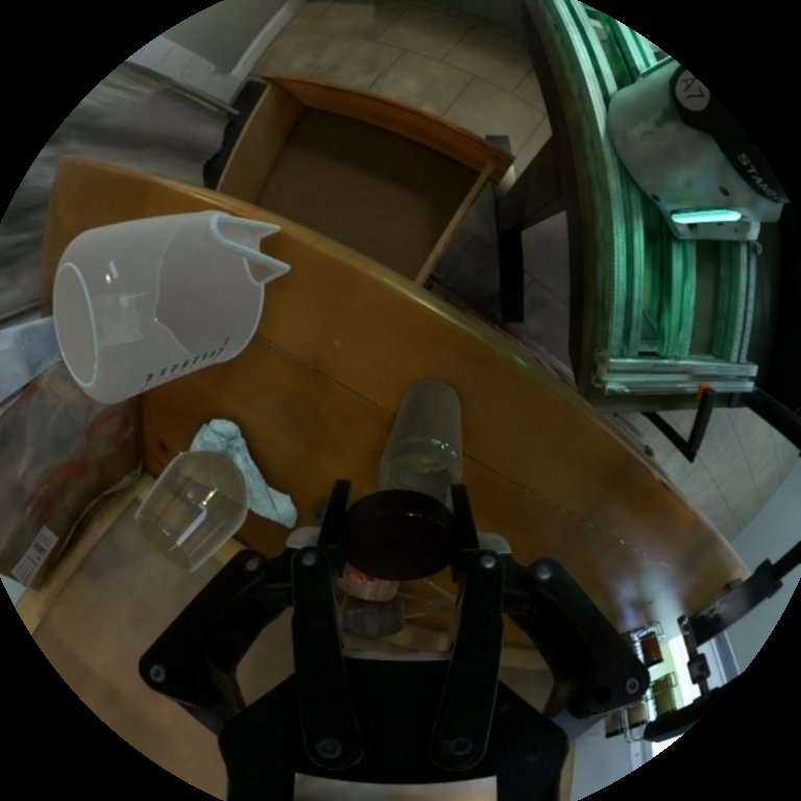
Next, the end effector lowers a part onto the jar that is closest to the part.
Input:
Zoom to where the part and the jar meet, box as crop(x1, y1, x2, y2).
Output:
crop(310, 400, 510, 600)
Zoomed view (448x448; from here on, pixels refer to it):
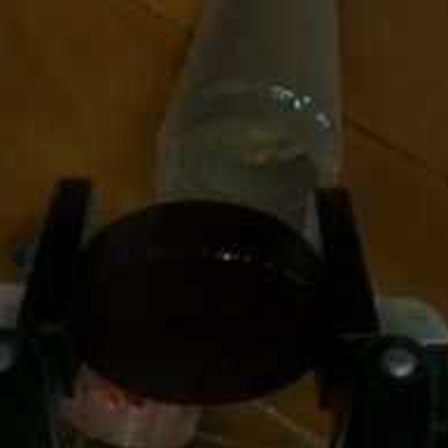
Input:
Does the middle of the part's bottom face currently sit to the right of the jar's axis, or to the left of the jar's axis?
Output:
Left
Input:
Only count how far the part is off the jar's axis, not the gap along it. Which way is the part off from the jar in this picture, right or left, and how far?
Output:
Left, 5 mm
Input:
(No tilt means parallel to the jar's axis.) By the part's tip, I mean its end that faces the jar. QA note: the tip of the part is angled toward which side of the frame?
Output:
Left
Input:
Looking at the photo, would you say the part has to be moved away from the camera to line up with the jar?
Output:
Yes
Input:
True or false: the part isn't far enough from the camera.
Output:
True
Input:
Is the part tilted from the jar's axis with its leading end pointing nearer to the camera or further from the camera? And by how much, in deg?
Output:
1° further
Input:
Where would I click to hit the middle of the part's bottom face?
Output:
(199, 289)
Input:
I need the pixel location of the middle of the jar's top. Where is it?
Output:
(243, 194)
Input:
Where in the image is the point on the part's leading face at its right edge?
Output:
(321, 296)
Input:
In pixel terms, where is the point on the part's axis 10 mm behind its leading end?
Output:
(198, 333)
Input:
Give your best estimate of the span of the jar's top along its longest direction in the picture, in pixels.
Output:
180
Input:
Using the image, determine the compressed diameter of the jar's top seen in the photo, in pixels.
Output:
132
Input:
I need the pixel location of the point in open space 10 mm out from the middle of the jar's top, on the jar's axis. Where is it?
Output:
(238, 226)
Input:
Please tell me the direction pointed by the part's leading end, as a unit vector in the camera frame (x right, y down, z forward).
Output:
[0.01, -0.43, 0.90]
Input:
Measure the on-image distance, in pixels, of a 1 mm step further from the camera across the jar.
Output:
3.5
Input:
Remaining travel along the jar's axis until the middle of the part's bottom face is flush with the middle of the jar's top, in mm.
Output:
29 mm
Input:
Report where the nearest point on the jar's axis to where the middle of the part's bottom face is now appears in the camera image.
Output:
(226, 299)
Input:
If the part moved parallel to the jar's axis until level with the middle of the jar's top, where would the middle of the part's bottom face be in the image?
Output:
(221, 184)
